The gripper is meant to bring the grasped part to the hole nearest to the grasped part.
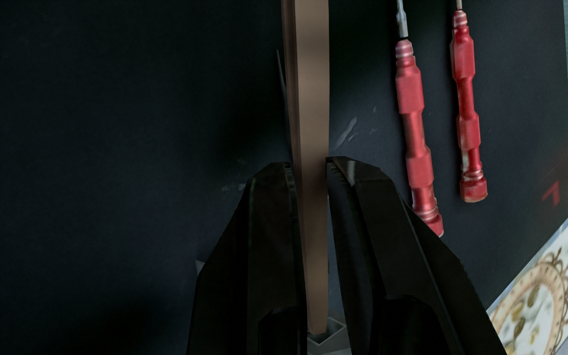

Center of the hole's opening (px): x=324, y=330
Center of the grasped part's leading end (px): x=317, y=332
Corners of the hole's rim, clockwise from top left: x=303, y=334, x=328, y=318, x=344, y=326, x=319, y=344
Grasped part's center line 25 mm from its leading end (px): x=313, y=230
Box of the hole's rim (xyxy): [303, 318, 344, 344]
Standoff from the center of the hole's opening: 1.3 mm
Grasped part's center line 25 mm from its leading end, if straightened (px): x=309, y=238
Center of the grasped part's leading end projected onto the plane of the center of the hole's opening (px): x=317, y=336

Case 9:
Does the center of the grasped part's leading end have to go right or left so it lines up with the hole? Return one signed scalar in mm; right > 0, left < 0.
1.7

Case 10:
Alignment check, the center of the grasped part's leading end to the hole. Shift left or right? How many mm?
1.7 mm right

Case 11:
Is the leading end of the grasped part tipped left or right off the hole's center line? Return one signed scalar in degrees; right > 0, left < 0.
-2

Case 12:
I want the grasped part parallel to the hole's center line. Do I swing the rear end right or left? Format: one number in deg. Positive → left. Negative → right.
2

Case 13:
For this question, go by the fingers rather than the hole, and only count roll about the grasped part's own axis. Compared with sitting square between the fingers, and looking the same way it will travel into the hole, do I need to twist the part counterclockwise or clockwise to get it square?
clockwise

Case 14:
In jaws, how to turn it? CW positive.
+27°

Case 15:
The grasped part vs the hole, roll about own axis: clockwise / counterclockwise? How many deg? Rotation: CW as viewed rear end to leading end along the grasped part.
13° clockwise

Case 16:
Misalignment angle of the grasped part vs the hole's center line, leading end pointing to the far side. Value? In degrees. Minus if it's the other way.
-14

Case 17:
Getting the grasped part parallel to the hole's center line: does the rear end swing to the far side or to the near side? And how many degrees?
14° to the near side

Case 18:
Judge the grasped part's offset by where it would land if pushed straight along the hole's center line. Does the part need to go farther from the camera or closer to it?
Farther from the camera, by 2.2 mm.

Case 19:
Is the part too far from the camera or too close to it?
Too close to the camera, by 2.2 mm.

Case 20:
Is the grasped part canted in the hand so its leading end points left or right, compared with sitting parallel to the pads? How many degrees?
1° right

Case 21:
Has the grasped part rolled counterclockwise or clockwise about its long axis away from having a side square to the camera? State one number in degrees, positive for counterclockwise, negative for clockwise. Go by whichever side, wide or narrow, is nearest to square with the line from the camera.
31
